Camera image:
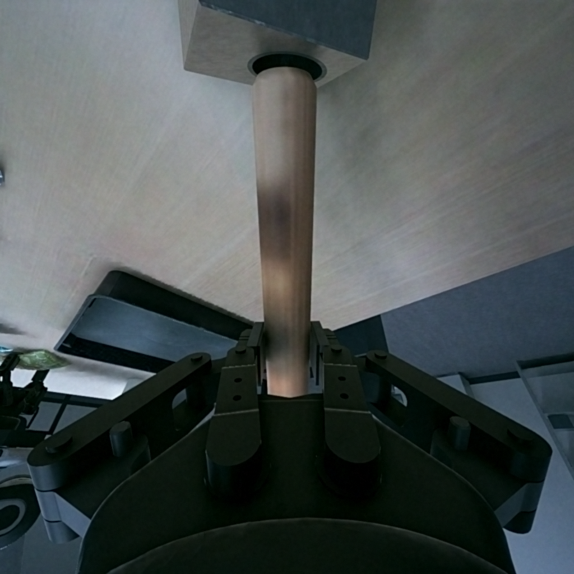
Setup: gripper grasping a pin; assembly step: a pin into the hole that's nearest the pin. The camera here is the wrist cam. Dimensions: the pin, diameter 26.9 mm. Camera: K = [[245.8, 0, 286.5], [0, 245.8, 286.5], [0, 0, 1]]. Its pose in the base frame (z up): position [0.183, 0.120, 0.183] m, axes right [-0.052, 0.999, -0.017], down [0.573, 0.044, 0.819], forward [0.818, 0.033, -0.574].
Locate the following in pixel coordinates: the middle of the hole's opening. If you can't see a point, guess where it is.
(287, 70)
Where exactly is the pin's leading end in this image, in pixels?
(283, 78)
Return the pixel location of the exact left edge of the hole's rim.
(252, 68)
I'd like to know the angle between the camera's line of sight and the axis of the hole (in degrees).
72
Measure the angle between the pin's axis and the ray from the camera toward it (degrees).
72
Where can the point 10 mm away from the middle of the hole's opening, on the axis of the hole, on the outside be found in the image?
(286, 100)
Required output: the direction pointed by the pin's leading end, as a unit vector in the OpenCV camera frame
[-0.01, -0.92, -0.39]
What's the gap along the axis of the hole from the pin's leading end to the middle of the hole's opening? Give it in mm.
3.6 mm
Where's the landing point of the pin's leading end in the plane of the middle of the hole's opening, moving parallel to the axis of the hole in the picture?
(284, 67)
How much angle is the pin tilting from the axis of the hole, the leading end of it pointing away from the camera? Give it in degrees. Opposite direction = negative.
0
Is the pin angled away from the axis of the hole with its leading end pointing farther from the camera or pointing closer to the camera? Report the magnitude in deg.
0°
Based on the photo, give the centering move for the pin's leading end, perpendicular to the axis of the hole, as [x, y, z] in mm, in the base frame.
[1.5, 1.2, -2.4]
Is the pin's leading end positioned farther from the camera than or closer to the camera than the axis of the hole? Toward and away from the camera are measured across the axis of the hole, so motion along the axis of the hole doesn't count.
closer
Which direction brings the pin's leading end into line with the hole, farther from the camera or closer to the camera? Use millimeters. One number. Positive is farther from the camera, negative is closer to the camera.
2.8
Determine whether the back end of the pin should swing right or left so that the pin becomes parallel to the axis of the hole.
left
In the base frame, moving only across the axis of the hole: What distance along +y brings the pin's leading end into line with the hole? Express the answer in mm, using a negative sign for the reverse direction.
1.2
